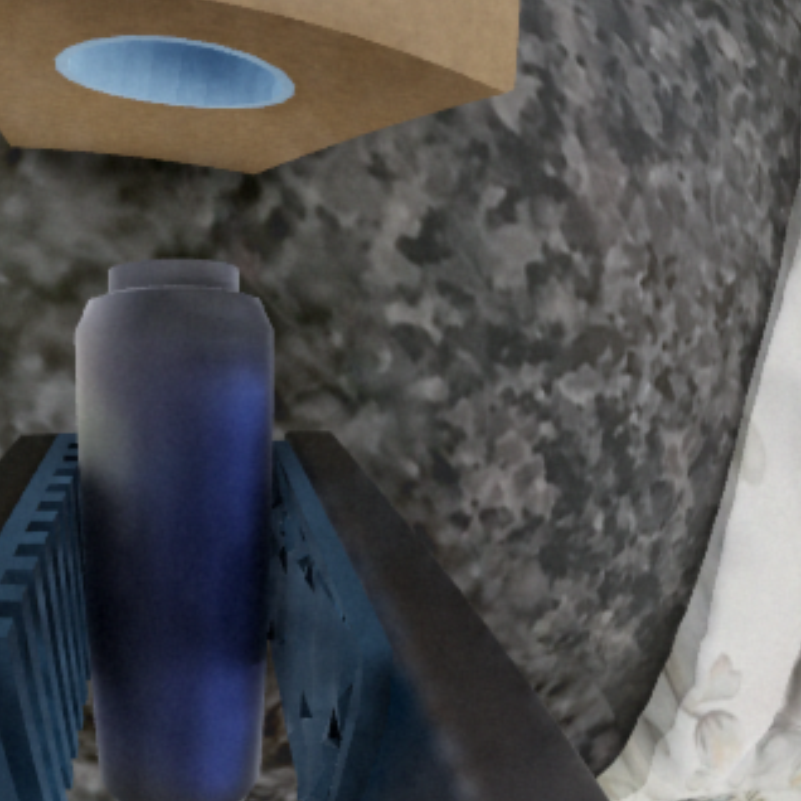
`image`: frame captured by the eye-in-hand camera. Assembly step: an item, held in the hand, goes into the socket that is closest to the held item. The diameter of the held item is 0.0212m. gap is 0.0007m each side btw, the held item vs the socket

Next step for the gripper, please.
Tilt the item's back end 7° left and 10° farther from the camera, pivoting on its leading end. Shift the item 2.7 mm left. Then guide it straight in.
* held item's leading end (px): (173, 270)
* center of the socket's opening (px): (174, 77)
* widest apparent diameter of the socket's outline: 215 px
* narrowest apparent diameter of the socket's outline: 60 px
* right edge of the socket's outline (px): (280, 93)
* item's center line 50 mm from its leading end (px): (178, 694)
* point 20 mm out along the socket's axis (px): (150, 253)
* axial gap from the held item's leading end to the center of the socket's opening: 21.6 mm
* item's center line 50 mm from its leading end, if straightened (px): (130, 654)
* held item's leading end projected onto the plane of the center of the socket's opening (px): (199, 81)
